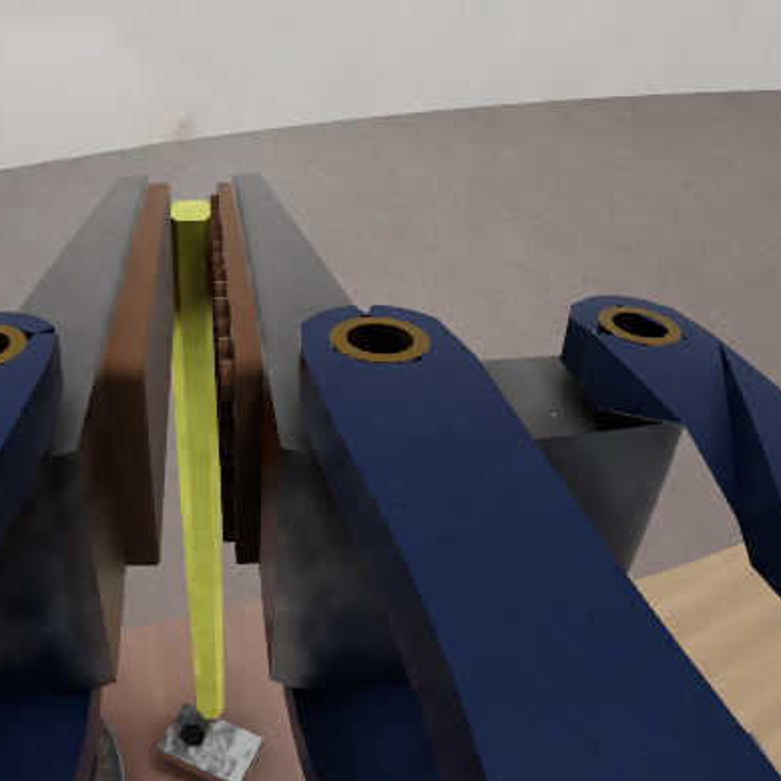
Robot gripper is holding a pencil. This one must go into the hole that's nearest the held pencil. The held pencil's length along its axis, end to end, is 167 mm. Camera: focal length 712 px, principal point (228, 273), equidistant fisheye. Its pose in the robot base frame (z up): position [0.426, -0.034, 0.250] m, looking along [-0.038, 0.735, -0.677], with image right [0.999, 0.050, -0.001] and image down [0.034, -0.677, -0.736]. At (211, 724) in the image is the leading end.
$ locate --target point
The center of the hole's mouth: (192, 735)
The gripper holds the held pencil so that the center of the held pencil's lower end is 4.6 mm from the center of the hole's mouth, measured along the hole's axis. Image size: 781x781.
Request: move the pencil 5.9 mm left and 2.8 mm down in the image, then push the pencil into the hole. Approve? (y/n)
No. Tilt the pencil's top 12° down in the image, pivoting on its leading end. Then make that move, and push it straight in.

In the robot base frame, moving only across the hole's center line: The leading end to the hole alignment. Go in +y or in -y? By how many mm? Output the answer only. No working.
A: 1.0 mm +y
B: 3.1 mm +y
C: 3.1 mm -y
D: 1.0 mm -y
C

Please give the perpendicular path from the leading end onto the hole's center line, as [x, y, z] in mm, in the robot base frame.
[-5.8, -3.1, 0.0]

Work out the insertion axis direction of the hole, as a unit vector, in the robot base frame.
[0.00, 0.00, -1.00]

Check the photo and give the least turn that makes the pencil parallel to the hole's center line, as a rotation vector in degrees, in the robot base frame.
[12, 1, 0]

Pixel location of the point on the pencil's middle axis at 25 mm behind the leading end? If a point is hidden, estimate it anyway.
(209, 690)

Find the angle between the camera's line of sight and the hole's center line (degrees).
11°

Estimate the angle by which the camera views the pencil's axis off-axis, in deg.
23°

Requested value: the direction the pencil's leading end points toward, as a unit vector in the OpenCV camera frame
[0.00, 0.86, 0.51]

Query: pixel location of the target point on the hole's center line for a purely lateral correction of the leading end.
(191, 732)

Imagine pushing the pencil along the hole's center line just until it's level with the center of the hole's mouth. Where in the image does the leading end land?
(211, 726)
